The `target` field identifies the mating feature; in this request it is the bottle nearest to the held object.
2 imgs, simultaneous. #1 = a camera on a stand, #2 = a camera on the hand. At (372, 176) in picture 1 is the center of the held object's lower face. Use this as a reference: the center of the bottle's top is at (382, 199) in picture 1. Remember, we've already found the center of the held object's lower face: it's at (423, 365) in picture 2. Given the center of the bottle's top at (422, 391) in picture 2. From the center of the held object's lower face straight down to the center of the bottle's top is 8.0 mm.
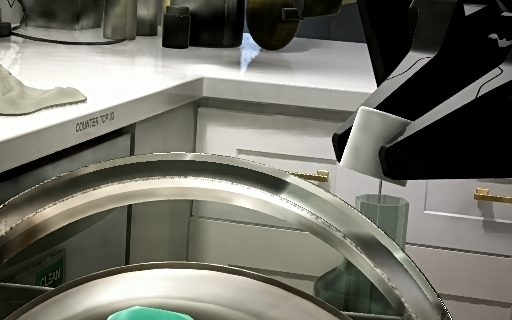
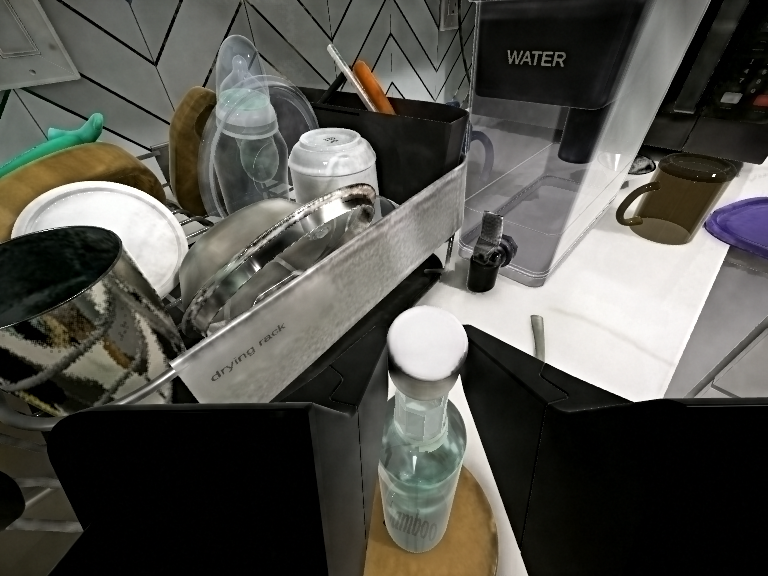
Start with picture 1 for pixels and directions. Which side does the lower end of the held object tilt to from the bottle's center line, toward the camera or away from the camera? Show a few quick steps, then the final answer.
If it were straight, the held object would be seen about 79° from end-on
It's seen about 89° from end-on
Its rear end leans 89 - 79 = 10° away from the camera, so its lower end points toward the camera
Answer: Toward
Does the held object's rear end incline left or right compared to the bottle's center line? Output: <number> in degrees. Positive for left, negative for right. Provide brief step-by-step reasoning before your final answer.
Lower end at (372, 176)
20 mm back along its center line: (391, 119)
If it were straight, that would be at (377, 117)
The difference has a component of 14.0 px right
At about 3.05 px/mm, that's 14.0 / 3.05 = 4.6 mm
Its rear end leans asin(4.6 / 20) = 13° that way, so its lower end points left
Answer: -13
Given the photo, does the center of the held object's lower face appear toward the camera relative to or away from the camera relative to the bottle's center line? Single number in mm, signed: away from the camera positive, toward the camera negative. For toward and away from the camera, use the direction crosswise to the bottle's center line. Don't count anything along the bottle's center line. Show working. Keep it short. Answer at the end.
Picture 1: lower end at (372, 176), bottle at (382, 199)
Picture 2: lower end at (423, 365), bottle at (422, 391)
Let g be the gap along the axis, d the offset away from picture 1's camera, and s the offset to the right in picture 1
s ≈ -3.9 mm
In picture 1 it looks 7.3 mm out along the axis: 0.98 g + 0.21 d = 7.3
In picture 2 it looks -0.1 mm across the axis (right is positive): 0.87 d - 0.5 s = -0.1
Solving: g = 8.0 mm, d = -2.4 mm
Answer: -2.4
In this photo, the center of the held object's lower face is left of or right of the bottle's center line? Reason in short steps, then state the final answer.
Lower end at (372, 176), bottle at (382, 199)
Gap along the axis ≈ 8.0 mm
Pushed straight on, it lands at (370, 200)
Its miss has a component of 11.9 px left
Scale that way ≈ 3.01 px/mm
Offset = 11.9 / 3.01 = 4.0 mm
Answer: Left
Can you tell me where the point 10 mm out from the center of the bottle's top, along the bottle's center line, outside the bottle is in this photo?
(384, 170)
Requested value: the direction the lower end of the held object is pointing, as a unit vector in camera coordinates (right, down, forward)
[-0.31, 0.95, 0.03]
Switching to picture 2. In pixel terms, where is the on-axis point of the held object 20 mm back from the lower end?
(427, 341)
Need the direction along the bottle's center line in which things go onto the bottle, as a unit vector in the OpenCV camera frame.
[0.05, 0.75, 0.66]
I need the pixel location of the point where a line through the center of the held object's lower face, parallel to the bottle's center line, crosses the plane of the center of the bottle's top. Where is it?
(422, 379)
